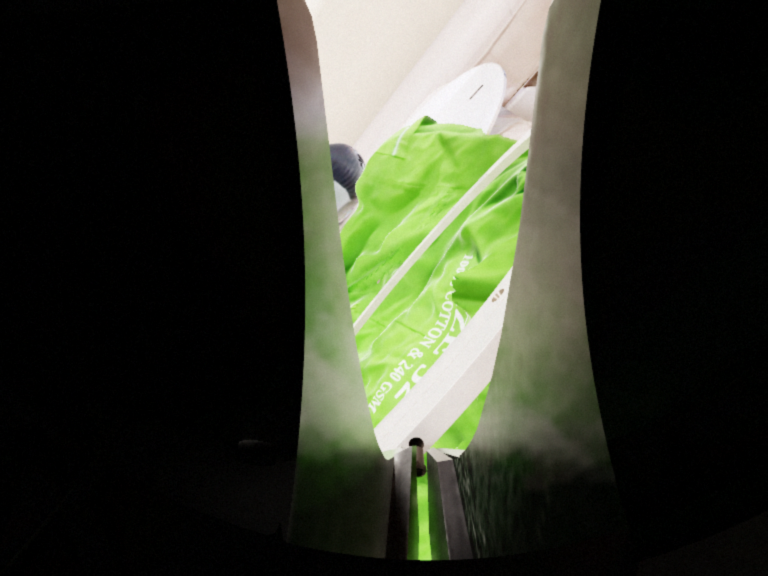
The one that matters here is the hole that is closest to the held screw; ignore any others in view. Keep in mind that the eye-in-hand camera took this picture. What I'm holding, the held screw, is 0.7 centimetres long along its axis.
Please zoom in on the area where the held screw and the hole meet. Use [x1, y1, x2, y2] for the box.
[370, 400, 470, 500]
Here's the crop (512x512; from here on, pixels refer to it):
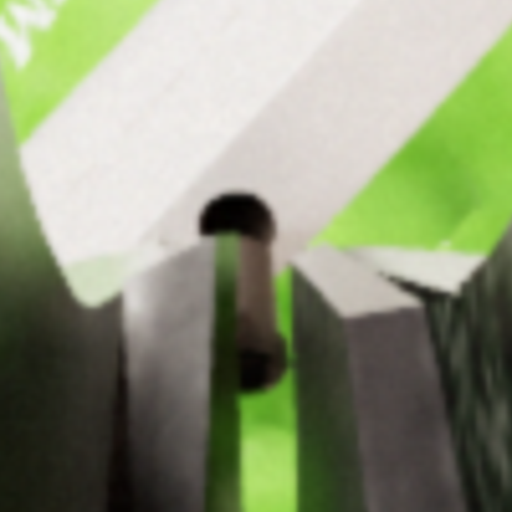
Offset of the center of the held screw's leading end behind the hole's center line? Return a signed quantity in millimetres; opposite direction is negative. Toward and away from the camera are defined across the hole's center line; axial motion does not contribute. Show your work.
Leading end at [235, 260], hole at [237, 227]
Gap along the axis ≈ 2.0 mm
Pushed straight in, it lands at [234, 240]
Its miss has a component of 13.0 px away from the viewer
Scale that way ≈ 16.05 px/mm
Offset = 13.0 / 16.05 = 0.8 mm
Answer: 0.8
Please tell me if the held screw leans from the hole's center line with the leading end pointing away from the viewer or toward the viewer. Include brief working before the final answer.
If it were straight, the held screw would be seen about 32° from end-on
It's seen about 54° from end-on
Its tail end leans 54 - 32 = 22° away from the viewer, so its leading end points toward the viewer
Answer: toward
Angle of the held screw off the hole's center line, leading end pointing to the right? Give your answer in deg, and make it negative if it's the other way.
-1
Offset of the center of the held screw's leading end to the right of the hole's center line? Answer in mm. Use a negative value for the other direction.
-0.2
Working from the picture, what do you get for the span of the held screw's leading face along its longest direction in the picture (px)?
74 px
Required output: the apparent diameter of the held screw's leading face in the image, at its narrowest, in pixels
46 px
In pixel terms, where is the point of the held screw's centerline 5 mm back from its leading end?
[242, 340]
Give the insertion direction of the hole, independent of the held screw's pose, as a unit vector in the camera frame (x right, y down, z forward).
[0.04, -0.19, 0.98]
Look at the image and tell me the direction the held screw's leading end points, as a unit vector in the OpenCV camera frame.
[-0.01, -0.54, 0.84]
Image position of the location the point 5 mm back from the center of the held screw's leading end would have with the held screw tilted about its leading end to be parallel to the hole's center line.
[238, 312]
